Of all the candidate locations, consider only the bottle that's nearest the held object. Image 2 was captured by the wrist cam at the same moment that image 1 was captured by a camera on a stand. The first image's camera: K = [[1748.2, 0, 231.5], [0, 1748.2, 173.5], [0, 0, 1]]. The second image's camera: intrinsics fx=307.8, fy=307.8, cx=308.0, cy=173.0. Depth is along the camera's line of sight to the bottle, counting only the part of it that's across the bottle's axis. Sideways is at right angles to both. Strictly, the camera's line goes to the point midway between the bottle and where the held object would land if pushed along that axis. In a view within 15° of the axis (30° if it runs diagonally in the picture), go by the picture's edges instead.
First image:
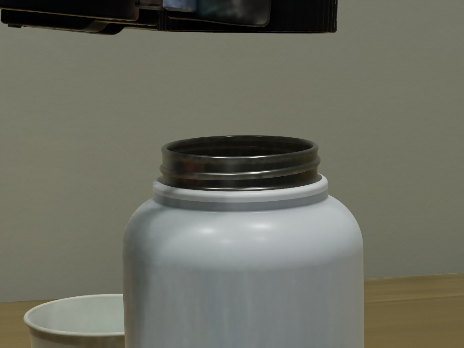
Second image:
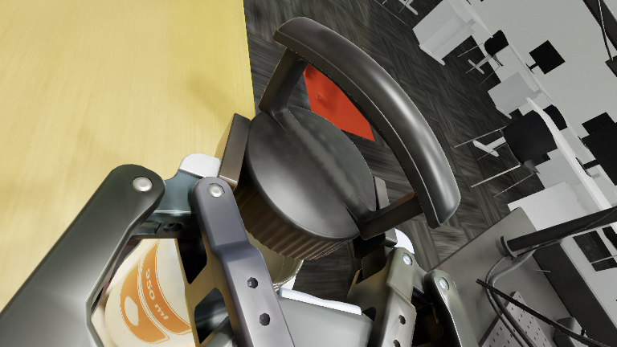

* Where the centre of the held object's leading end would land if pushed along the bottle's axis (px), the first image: [247, 141]
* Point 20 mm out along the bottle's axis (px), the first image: [239, 92]
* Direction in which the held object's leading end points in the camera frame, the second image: [-0.54, 0.51, 0.67]
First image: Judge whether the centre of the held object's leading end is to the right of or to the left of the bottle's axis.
Right
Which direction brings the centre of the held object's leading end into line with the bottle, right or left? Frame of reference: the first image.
Left
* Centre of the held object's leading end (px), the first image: [246, 32]
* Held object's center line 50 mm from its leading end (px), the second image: [359, 126]
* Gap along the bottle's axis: 41.7 mm
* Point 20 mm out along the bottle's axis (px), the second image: [286, 220]
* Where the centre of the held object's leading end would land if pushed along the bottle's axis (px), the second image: [249, 222]
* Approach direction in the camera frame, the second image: [-0.61, 0.47, 0.64]
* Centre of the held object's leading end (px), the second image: [291, 190]
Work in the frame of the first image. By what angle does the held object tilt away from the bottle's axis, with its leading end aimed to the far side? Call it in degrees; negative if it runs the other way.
-5
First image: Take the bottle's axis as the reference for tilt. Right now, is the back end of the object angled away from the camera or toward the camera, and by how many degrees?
Away from the camera, 5 degrees
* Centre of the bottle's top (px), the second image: [266, 233]
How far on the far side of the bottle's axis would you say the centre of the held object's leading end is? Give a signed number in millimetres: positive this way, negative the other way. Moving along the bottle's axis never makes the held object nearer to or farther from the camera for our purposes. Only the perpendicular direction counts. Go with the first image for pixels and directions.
11.6
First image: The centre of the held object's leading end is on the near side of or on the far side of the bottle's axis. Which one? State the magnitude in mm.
Far side, 11.6 mm
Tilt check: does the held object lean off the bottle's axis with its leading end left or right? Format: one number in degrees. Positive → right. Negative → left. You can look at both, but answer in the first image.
-1
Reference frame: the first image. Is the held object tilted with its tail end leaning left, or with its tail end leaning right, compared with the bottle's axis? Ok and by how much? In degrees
Right, 1 deg
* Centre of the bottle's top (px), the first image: [239, 145]
